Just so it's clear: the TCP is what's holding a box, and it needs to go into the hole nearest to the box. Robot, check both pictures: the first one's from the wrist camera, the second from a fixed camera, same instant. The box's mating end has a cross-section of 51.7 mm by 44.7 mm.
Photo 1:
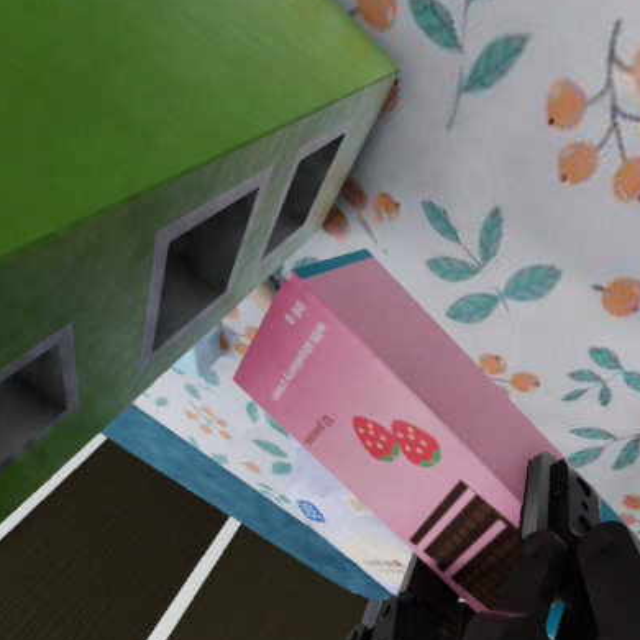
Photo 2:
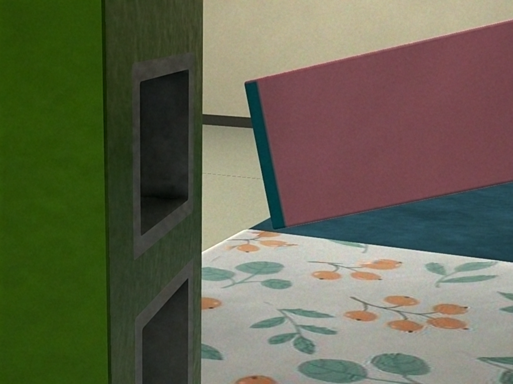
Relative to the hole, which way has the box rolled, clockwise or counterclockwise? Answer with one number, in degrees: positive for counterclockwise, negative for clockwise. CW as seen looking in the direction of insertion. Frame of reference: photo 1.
-8
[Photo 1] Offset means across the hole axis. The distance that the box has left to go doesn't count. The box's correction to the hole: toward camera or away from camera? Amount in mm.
Away from camera, 5 mm.
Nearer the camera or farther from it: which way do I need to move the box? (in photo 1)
Farther from it.
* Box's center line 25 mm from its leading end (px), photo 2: [348, 138]
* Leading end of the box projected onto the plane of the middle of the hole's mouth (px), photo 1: [213, 249]
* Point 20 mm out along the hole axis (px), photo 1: [256, 310]
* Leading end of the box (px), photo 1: [297, 312]
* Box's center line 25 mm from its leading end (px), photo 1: [348, 363]
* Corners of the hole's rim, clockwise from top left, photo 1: [168, 242], [260, 185], [225, 291], [151, 354]
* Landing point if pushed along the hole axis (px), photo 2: [175, 150]
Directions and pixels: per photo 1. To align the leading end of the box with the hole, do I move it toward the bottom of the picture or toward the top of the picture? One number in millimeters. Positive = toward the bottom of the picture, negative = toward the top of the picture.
8
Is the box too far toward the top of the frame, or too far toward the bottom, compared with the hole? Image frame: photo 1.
Too far toward the top
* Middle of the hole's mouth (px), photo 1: [203, 272]
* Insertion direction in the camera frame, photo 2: [-0.98, -0.06, 0.18]
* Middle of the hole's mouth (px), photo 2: [166, 146]
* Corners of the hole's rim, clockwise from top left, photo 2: [139, 80], [188, 69], [188, 199], [140, 236]
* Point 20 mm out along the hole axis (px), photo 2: [228, 149]
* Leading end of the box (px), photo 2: [271, 154]
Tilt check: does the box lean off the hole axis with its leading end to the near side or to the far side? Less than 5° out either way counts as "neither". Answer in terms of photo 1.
Far side
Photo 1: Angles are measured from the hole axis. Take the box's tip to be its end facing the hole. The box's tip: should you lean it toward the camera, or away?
toward
